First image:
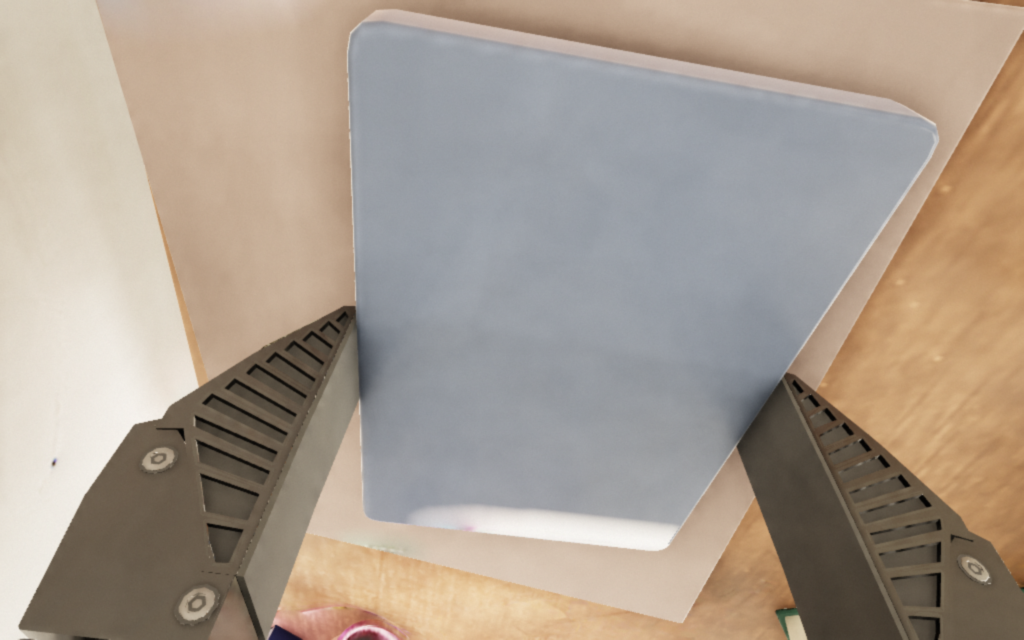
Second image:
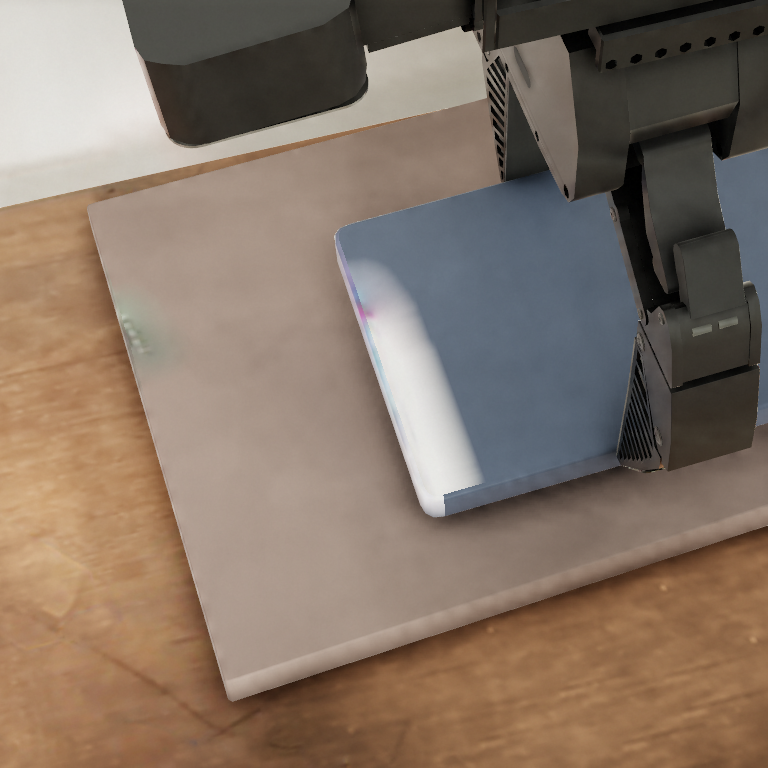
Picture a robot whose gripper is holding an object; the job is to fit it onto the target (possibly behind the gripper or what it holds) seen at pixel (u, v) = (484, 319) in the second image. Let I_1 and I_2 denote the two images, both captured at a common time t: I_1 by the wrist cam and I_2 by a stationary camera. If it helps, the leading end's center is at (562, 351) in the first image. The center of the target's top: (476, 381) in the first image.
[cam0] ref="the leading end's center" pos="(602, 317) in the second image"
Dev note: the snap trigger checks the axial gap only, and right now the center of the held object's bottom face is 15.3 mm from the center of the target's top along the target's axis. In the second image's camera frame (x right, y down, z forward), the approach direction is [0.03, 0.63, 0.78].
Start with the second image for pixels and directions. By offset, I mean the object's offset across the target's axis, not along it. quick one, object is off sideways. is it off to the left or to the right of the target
to the right
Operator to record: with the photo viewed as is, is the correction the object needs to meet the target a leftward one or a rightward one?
Leftward
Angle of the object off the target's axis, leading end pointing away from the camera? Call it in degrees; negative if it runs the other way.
9
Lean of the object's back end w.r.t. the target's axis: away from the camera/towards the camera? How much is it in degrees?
9° towards
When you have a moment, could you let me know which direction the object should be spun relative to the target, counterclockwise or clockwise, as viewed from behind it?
Counterclockwise
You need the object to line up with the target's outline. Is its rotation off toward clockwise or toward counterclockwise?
It's off toward clockwise.
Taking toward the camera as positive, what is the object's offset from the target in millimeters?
10.1 mm
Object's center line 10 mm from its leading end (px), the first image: (564, 378)
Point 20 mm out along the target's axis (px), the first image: (462, 424)
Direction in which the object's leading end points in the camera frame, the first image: [0.03, -0.63, 0.78]
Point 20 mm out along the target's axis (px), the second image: (485, 278)
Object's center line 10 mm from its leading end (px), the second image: (604, 300)
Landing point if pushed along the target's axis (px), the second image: (599, 348)
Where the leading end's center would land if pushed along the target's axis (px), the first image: (567, 320)
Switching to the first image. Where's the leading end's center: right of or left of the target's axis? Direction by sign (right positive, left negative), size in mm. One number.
22.6
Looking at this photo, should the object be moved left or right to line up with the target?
It should be moved left.
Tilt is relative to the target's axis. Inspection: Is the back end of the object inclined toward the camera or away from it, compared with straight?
The back end is inclined 3° away from the camera.
